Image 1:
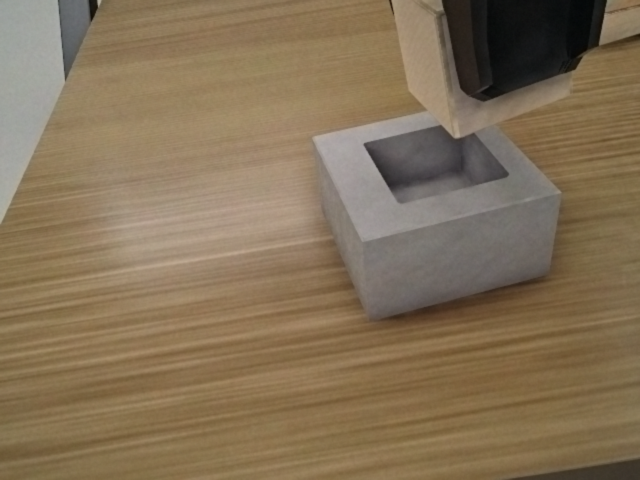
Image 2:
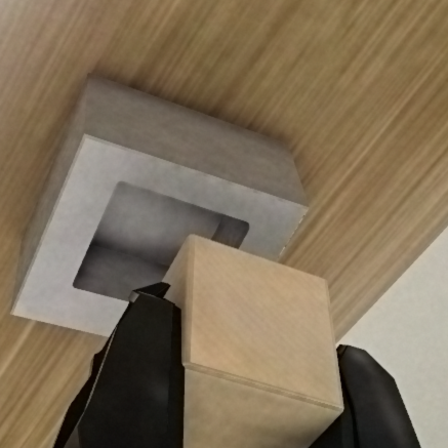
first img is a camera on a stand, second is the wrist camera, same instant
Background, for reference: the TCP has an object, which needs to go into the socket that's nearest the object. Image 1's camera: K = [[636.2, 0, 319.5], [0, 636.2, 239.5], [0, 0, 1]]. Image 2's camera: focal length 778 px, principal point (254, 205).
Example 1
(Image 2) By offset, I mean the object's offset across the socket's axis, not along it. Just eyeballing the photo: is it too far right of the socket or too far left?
It's too far right.
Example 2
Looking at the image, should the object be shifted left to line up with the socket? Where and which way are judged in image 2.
Yes
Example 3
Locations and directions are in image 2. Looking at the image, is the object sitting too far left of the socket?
No
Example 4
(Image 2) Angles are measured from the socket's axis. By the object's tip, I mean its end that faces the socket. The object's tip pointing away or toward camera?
toward
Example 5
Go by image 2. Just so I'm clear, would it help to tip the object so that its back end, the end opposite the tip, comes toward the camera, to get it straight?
Yes
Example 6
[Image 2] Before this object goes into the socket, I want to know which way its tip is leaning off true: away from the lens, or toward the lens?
Toward the lens
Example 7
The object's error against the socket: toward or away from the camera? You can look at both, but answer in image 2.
Toward
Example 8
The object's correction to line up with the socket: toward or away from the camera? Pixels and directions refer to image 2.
Away
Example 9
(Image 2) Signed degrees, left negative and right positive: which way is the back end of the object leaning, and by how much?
-7°
